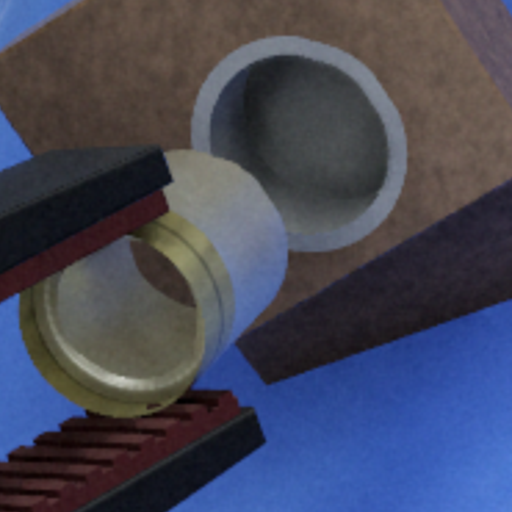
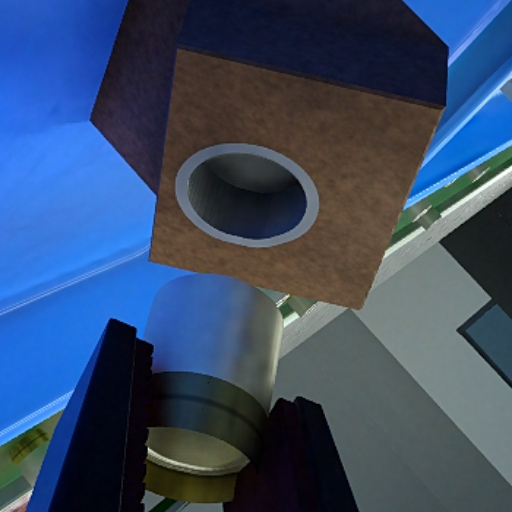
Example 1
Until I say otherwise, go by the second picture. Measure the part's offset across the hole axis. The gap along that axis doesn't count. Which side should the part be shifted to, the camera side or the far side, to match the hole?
The far side, 3 mm.

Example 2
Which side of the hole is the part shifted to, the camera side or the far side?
The camera side, 3 mm.

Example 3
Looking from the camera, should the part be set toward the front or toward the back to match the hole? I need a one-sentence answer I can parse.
It should be set toward the back.
